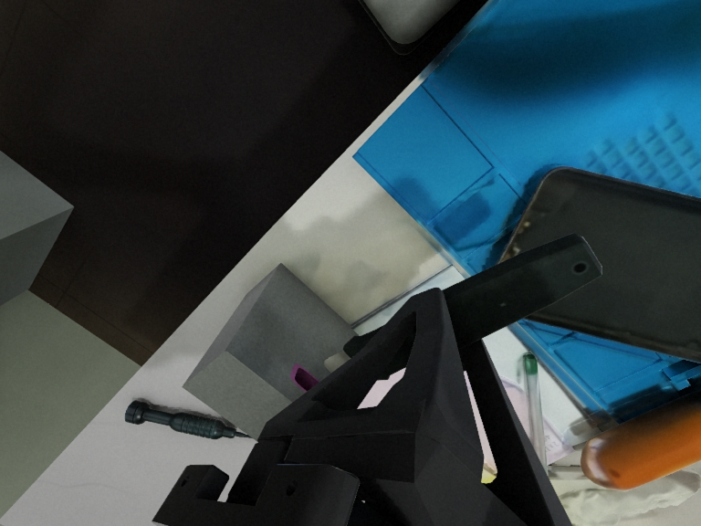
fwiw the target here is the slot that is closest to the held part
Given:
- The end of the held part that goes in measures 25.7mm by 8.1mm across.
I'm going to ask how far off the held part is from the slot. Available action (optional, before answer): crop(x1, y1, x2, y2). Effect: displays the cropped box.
crop(180, 200, 460, 480)
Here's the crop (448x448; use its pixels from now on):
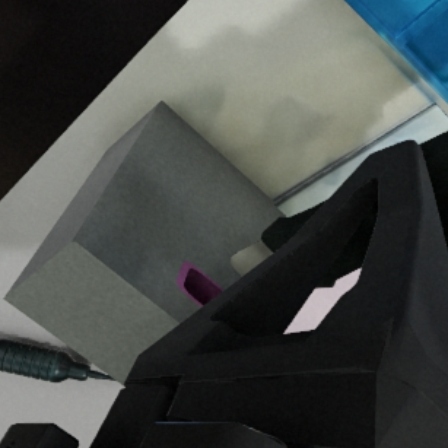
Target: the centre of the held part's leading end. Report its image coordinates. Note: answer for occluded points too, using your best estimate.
(247, 280)
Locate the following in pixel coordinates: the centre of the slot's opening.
(218, 302)
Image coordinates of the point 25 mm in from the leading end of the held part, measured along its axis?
(311, 249)
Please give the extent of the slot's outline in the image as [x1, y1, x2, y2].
[182, 264, 251, 340]
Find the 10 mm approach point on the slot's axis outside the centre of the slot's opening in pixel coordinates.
(239, 288)
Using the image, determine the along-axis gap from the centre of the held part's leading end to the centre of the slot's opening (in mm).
15
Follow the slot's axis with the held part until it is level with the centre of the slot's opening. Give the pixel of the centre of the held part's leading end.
(213, 302)
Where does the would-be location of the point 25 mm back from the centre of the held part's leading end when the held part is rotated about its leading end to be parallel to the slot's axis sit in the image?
(307, 241)
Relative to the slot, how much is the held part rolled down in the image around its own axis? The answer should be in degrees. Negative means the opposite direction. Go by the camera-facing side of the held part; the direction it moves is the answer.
2
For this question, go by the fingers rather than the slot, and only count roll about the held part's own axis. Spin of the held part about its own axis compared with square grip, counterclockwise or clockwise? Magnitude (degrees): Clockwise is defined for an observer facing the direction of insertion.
1 degree counterclockwise
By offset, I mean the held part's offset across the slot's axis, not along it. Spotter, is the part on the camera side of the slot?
Yes
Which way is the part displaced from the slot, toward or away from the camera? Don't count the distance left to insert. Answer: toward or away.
toward
